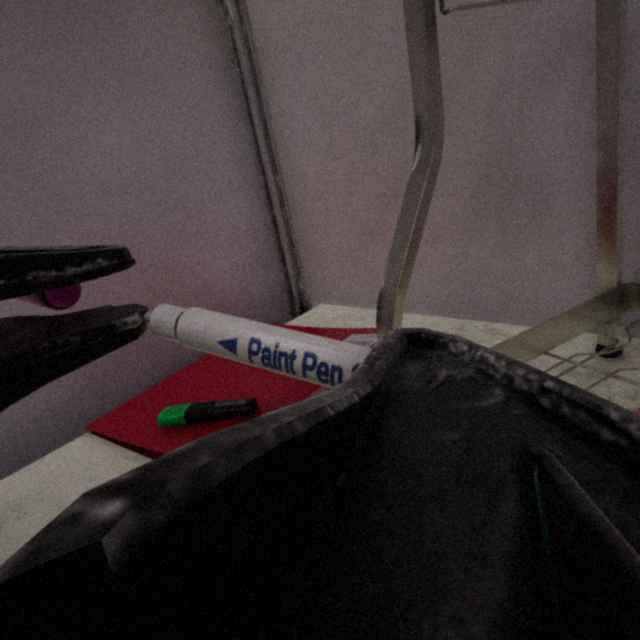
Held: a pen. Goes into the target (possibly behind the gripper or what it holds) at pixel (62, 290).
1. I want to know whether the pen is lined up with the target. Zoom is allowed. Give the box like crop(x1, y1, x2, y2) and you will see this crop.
crop(0, 150, 290, 440)
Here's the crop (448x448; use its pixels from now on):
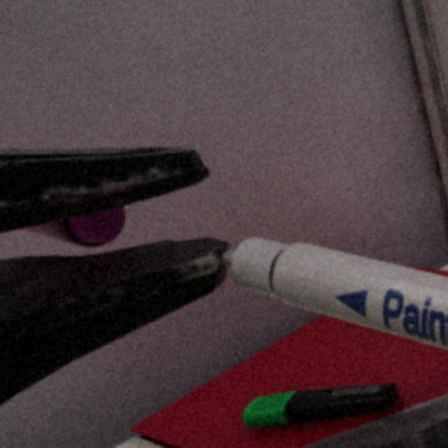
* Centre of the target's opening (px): (95, 217)
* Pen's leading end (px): (225, 256)
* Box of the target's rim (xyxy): [68, 191, 122, 242]
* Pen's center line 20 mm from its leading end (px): (324, 282)
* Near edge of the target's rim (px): (68, 211)
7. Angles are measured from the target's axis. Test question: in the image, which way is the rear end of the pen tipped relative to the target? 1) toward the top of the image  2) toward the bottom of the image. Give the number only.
2
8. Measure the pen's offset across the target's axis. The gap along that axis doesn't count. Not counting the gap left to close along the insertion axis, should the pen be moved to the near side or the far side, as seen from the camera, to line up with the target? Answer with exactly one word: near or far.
near
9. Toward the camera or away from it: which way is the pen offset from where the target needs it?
Away
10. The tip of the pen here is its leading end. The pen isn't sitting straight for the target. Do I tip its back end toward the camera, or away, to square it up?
Toward
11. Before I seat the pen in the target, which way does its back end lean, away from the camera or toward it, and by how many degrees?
Away from the camera, by 13 degrees.
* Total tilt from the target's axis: 13 deg
